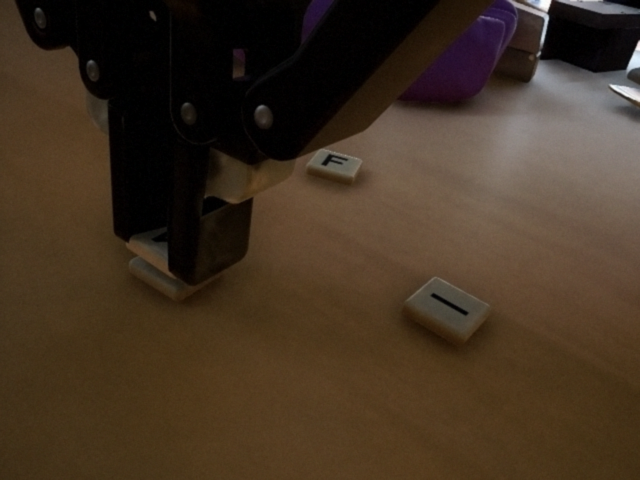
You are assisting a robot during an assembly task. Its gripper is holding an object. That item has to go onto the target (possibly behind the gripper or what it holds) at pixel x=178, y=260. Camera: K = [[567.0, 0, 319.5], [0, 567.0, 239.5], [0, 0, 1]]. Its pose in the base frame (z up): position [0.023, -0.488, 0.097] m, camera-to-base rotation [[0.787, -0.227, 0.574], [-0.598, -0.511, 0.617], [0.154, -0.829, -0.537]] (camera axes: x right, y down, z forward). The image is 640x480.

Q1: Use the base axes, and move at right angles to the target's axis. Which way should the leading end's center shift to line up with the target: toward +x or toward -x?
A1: +x
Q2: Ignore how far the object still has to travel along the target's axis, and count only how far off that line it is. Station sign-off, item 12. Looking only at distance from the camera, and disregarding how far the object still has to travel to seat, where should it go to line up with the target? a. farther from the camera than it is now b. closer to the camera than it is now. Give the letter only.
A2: a
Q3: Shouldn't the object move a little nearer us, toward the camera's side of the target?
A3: No
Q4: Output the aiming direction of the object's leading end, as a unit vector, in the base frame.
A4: [-0.19, -0.05, -0.98]
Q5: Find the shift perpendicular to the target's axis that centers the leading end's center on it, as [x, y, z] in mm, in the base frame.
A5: [2.2, 2.9, 0.0]
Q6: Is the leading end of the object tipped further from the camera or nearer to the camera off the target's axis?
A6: Nearer
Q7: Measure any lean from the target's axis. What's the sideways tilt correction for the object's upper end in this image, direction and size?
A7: Left, 9°
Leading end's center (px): x=176, y=255
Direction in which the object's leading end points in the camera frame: [-0.27, 0.88, 0.39]
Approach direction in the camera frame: [-0.15, 0.83, 0.54]
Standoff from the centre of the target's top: 4 mm
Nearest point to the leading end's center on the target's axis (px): x=179, y=247
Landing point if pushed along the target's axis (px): x=175, y=268
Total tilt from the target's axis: 11°
